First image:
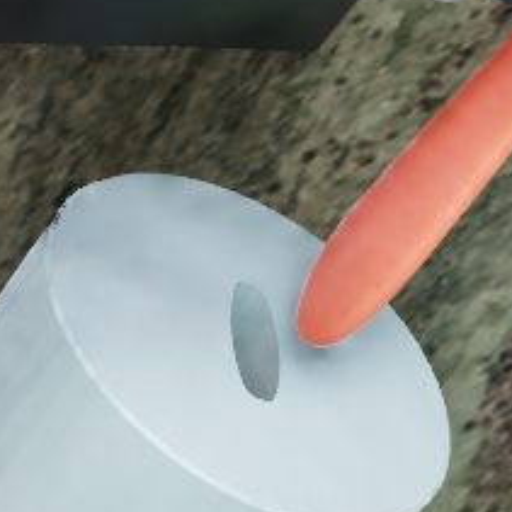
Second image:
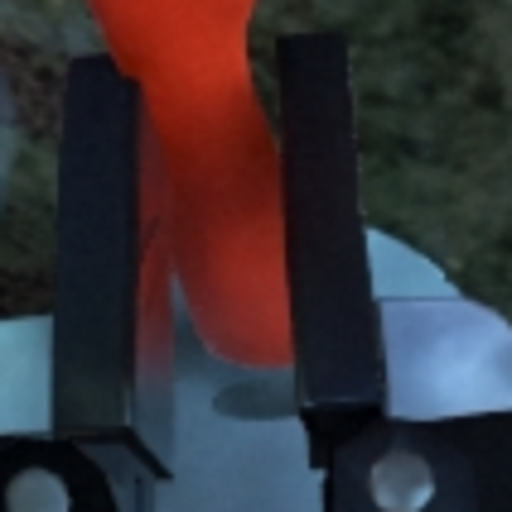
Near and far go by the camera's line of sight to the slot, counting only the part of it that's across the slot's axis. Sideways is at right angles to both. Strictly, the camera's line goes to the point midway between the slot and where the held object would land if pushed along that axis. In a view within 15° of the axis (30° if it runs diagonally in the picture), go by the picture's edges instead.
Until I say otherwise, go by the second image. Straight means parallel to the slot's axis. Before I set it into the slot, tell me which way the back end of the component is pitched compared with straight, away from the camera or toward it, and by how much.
Away from the camera by 2°
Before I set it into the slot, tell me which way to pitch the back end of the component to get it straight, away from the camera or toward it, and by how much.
Toward the camera by 2°
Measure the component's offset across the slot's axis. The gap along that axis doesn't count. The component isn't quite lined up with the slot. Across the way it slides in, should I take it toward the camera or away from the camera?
toward
